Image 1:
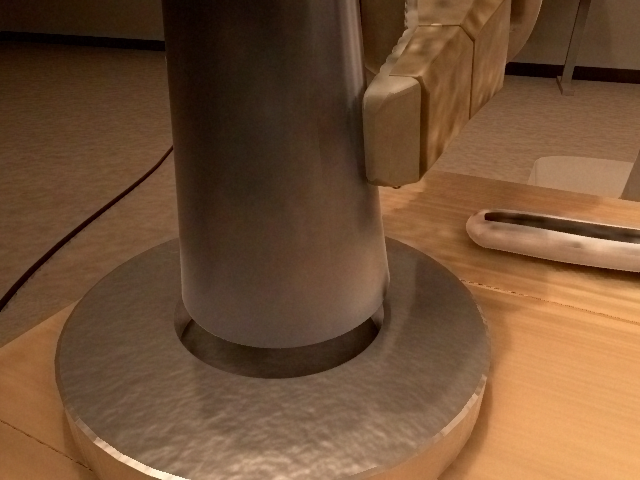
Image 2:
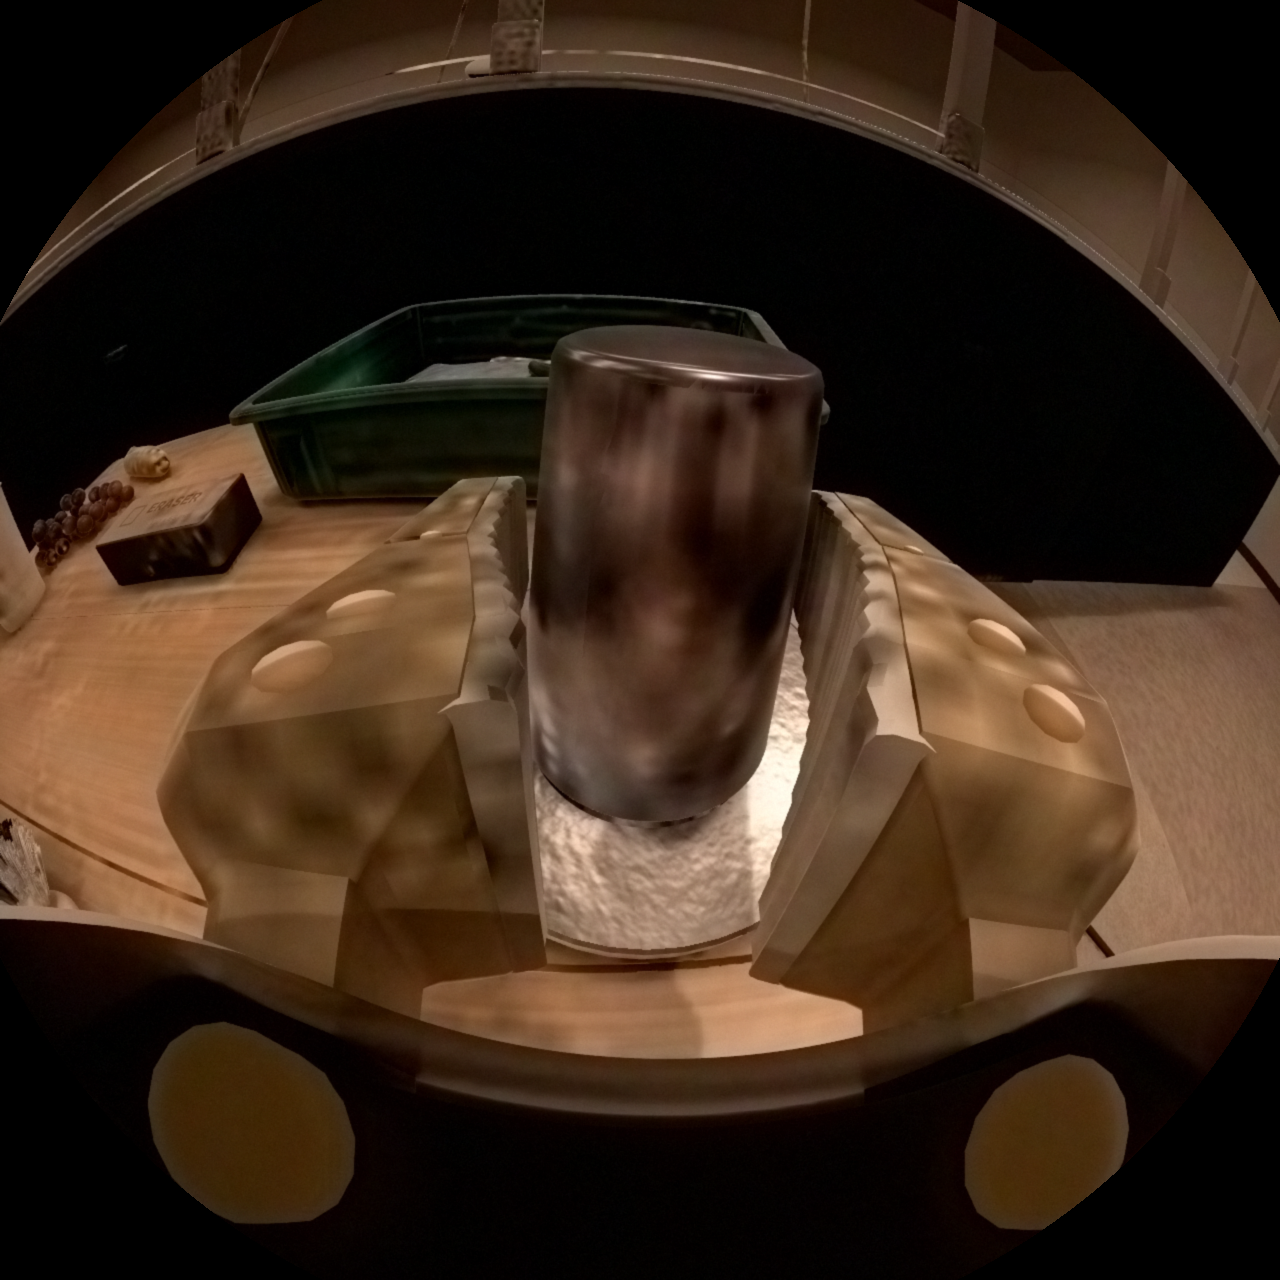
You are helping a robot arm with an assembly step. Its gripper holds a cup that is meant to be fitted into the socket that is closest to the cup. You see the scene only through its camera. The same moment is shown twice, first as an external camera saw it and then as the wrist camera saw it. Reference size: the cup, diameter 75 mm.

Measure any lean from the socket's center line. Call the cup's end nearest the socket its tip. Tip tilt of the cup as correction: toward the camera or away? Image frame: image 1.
As correction, the tip should be tilted 4° toward the camera.
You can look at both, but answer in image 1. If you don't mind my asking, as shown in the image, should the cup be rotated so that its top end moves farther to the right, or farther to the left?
Its top end should move 3° farther to the right.
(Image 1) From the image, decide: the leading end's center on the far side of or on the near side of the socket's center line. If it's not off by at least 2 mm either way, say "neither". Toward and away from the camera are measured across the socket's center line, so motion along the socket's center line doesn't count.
Far side
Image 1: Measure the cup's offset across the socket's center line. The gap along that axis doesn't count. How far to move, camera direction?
3 mm toward the camera.
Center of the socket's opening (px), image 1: (280, 304)
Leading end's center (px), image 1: (286, 275)
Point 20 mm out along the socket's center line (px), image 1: (279, 257)
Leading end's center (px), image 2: (646, 710)
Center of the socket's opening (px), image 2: (645, 716)
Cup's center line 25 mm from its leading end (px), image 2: (653, 652)
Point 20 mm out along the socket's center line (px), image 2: (649, 680)
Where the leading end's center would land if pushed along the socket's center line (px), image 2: (644, 727)
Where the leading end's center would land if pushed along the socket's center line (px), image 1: (286, 299)
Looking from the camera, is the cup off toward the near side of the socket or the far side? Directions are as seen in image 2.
Near side
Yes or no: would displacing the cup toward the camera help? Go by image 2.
No
